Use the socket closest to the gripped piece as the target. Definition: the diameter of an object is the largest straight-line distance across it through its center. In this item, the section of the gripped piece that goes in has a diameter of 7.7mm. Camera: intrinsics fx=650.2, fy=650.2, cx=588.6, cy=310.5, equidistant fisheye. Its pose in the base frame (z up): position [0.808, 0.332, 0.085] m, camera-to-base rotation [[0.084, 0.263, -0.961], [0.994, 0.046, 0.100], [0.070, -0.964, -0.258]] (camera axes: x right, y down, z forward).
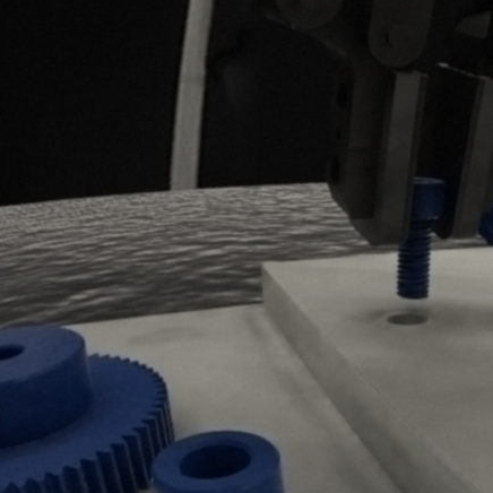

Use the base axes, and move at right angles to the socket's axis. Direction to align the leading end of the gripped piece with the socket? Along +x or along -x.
+x
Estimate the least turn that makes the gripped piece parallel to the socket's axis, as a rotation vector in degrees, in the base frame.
[2, -1, 0]
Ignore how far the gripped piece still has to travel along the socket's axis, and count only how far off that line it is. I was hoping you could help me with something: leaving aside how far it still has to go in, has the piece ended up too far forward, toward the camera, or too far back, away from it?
back
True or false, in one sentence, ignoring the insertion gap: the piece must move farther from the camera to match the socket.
False, it must not move farther from the camera.
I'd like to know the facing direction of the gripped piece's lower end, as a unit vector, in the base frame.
[-0.01, -0.03, -1.00]
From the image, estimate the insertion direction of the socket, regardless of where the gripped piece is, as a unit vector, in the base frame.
[0.00, 0.00, -1.00]
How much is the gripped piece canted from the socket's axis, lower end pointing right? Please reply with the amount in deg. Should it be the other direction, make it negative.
-1
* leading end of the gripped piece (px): (412, 295)
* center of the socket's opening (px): (407, 318)
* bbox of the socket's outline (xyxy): [386, 313, 427, 324]
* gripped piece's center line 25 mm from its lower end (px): (417, 186)
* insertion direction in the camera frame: [-0.07, 0.96, 0.26]
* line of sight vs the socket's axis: 74°
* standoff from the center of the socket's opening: 3.4 mm
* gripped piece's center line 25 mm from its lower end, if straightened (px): (414, 186)
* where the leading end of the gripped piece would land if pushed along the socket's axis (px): (412, 309)
